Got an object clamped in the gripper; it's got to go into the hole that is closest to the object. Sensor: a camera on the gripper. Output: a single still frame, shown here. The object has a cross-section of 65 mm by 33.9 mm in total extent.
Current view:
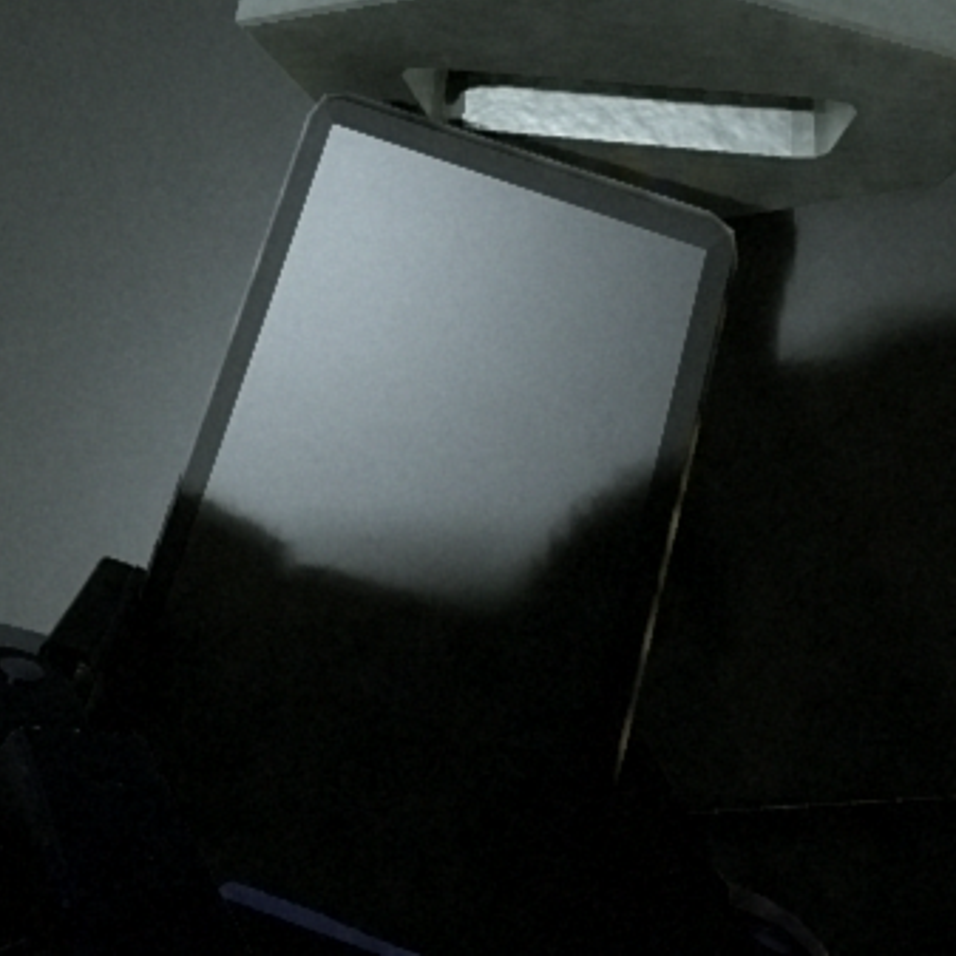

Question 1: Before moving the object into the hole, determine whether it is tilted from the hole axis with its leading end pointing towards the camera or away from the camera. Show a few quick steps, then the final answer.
If it were straight, the object would be seen about 78° from end-on
It's seen about 88° from end-on
Its back end leans 88 - 78 = 10° away from the camera, so its leading end points towards the camera
Answer: Towards
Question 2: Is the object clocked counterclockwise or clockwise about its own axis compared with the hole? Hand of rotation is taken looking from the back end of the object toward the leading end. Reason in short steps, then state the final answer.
Across its leading end, its midline runs from [342, 93] to [722, 219]
Matched to the hole, that would run from [347, 95] to [724, 219]
So it's rolled about 6° clockwise
Answer: Clockwise
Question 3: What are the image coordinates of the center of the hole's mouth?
[620, 115]
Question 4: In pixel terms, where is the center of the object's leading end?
[525, 154]
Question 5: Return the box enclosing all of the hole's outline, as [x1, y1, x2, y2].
[394, 65, 864, 160]
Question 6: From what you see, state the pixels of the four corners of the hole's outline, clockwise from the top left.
[394, 65], [864, 102], [823, 160], [434, 125]
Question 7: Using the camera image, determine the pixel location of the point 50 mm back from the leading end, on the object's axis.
[425, 496]
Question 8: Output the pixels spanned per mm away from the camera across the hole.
1.7
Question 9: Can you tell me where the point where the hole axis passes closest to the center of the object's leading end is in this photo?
[618, 164]
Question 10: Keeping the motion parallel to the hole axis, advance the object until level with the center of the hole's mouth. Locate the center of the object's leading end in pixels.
[530, 105]
